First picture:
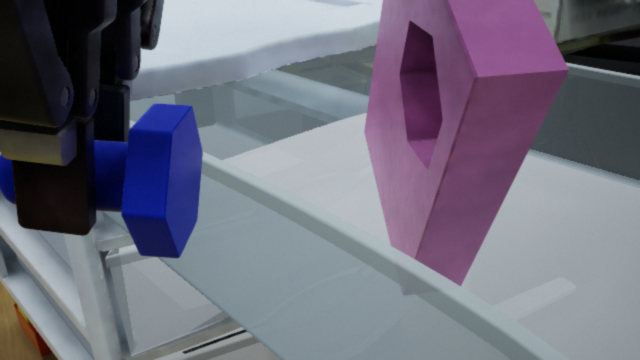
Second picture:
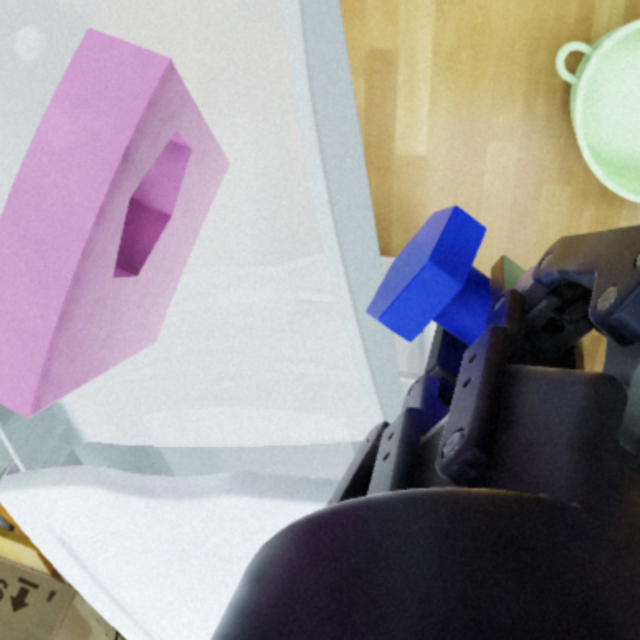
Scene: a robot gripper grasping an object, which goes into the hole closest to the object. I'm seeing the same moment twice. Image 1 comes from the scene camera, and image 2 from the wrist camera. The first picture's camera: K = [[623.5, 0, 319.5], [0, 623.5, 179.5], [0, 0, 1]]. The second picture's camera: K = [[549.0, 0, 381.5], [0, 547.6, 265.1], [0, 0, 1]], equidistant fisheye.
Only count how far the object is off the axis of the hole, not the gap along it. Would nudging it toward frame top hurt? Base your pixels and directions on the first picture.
No
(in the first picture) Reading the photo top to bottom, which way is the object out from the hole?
Toward the bottom
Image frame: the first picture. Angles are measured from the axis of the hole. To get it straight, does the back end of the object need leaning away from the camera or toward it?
Toward the camera
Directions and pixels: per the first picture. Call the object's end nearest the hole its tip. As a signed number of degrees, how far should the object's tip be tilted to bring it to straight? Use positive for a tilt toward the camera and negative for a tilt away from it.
-8°
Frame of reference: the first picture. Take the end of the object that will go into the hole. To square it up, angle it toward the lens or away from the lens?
Away from the lens
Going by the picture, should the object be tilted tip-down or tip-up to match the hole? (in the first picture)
tip-up
